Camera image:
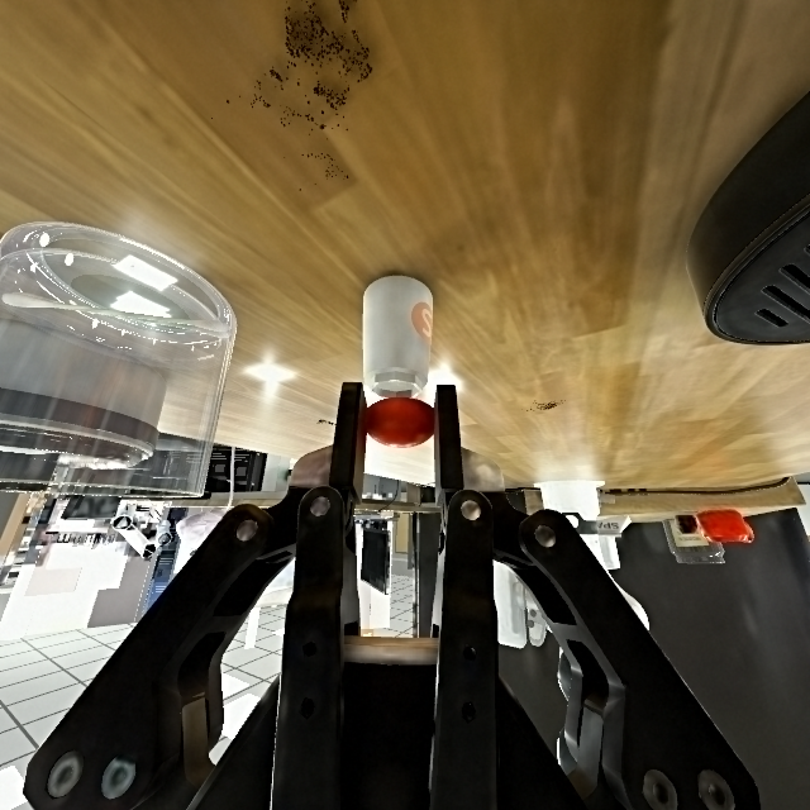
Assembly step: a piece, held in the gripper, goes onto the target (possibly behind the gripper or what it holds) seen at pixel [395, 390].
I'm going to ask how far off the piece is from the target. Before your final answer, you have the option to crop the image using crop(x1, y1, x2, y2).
crop(360, 350, 520, 510)
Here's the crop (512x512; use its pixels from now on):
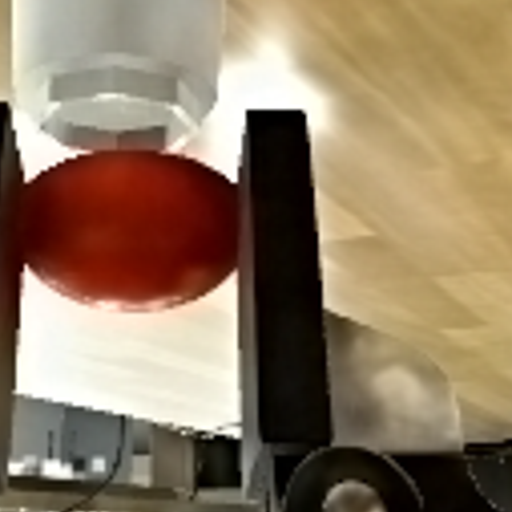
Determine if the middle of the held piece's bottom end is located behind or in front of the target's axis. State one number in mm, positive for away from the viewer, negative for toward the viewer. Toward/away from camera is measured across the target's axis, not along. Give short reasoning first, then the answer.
Leading end at [131, 214], target at [115, 129]
Gap along the axis ≈ 15.1 mm
Pushed straight on, it lands at [134, 103]
Its miss has a component of 26.3 px toward the viewer
Scale that way ≈ 2.92 px/mm
Offset = 26.3 / 2.92 = 9.0 mm
So: -9.0
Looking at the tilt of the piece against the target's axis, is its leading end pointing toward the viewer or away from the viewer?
away
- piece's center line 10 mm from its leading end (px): [130, 286]
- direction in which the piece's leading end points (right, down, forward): [0.01, -0.83, 0.56]
